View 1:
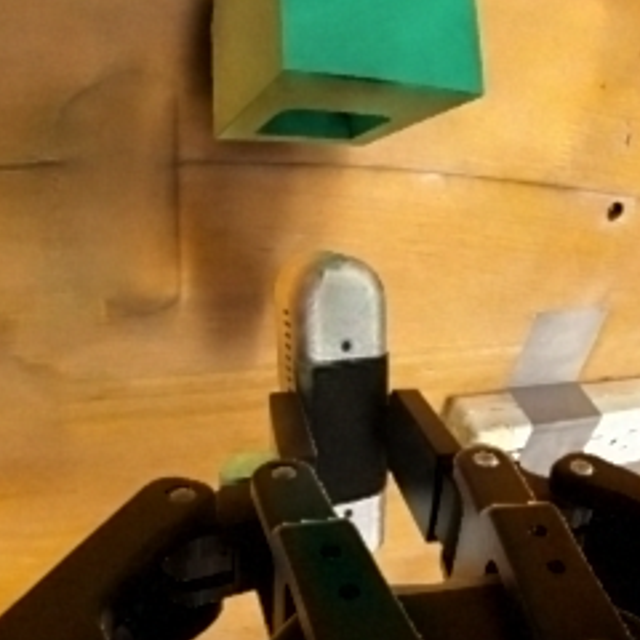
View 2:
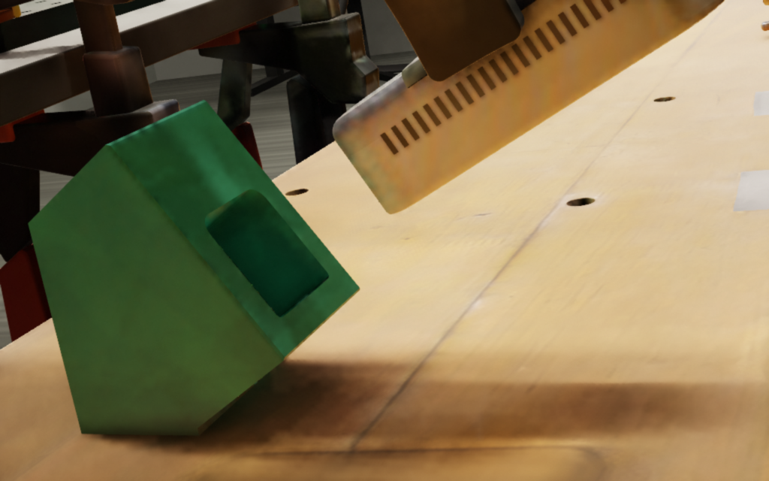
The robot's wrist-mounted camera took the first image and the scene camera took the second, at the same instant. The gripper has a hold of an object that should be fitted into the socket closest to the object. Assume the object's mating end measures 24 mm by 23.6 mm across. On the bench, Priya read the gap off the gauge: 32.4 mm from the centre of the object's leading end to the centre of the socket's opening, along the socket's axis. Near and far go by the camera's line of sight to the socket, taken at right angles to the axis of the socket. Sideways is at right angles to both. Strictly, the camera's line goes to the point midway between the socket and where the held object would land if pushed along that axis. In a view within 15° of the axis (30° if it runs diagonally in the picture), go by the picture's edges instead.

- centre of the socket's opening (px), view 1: [321, 125]
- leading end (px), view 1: [327, 252]
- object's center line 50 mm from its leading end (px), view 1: [333, 440]
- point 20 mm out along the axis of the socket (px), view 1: [323, 203]
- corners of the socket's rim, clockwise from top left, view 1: [250, 134], [285, 107], [398, 117], [350, 140]
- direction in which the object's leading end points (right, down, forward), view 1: [-0.07, -0.96, -0.28]
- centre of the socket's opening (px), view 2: [267, 249]
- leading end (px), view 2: [361, 169]
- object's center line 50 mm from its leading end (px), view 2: [545, 46]
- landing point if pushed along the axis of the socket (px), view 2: [268, 248]
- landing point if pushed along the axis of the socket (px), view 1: [323, 125]
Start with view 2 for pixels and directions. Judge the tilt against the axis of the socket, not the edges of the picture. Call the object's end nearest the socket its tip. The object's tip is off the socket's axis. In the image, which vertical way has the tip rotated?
Up
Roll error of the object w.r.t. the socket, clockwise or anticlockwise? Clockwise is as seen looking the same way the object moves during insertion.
anticlockwise
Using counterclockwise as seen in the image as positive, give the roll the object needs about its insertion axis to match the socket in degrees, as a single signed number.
-5
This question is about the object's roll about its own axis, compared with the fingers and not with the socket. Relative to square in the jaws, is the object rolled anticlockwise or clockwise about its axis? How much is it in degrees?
clockwise, 7°
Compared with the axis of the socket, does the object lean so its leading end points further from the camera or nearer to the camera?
nearer
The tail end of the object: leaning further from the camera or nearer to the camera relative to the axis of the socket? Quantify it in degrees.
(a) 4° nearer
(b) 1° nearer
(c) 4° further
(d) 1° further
c
